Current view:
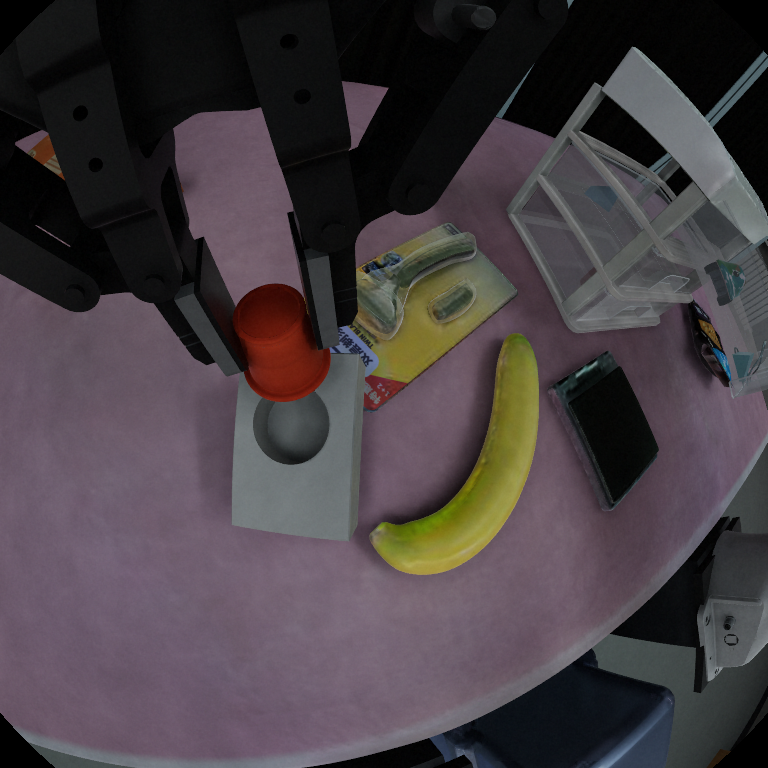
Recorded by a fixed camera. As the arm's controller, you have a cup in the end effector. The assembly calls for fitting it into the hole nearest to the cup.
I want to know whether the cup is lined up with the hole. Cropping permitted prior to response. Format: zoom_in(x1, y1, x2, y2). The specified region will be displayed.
zoom_in(110, 240, 440, 570)
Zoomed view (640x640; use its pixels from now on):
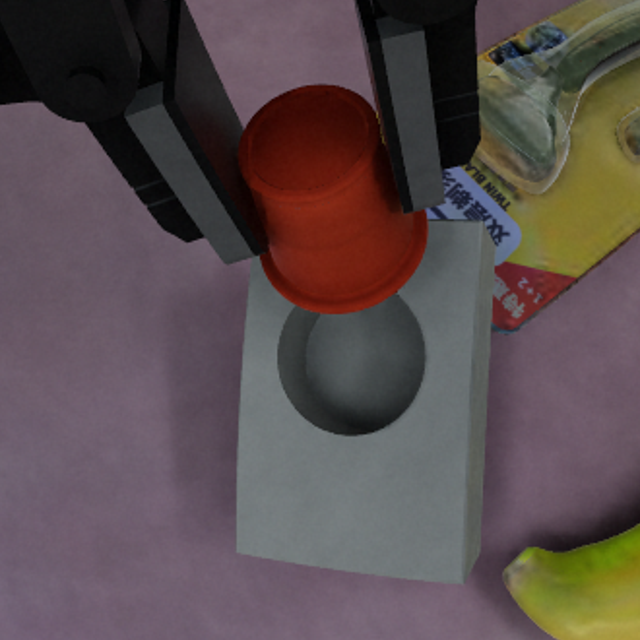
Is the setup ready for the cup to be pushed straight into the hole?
No. Swing the cup's back end 18° toward the bottom of the picture, pivoting on its leading end. Move the cup 21.8 mm toward the bottom of the picture. Then guide it straight in.
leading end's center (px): [343, 235]
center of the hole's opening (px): [348, 356]
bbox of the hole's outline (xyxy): [277, 278, 425, 435]
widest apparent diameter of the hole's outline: 158 px
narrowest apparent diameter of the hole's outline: 148 px
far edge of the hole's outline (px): [281, 329]
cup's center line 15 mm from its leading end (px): [325, 189]
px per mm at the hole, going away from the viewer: 4.4
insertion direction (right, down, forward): [0.05, 0.15, 0.99]
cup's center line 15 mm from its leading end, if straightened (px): [313, 215]
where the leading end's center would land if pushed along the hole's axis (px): [383, 263]
